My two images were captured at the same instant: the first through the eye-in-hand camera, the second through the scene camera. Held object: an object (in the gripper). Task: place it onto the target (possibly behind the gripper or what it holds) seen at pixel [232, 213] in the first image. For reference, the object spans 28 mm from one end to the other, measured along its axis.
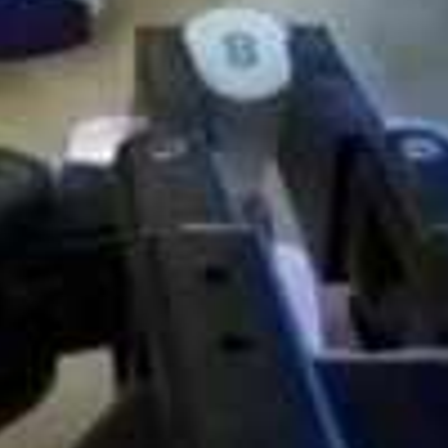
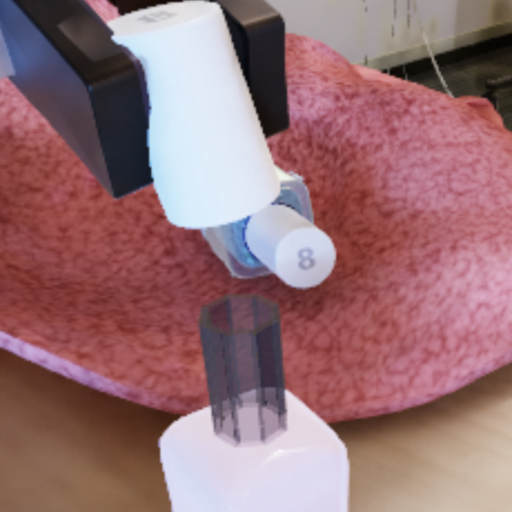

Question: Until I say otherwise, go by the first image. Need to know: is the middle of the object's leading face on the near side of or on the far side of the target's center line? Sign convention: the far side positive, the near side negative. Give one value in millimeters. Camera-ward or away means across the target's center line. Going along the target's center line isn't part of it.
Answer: -2.6
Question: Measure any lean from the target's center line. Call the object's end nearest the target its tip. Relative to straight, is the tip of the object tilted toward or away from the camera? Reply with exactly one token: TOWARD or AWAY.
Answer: AWAY
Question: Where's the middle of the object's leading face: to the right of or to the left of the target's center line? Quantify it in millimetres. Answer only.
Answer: 0.9 mm left
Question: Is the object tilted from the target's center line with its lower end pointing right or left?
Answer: left
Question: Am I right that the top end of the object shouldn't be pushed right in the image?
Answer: Yes
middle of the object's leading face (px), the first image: [219, 154]
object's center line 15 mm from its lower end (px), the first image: [230, 100]
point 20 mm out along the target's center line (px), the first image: [222, 137]
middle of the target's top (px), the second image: [239, 313]
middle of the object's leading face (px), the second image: [225, 201]
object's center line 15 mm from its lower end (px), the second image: [189, 107]
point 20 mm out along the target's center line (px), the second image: [227, 201]
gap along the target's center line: 18.9 mm
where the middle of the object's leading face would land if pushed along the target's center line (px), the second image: [236, 305]
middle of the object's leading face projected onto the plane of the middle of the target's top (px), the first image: [228, 226]
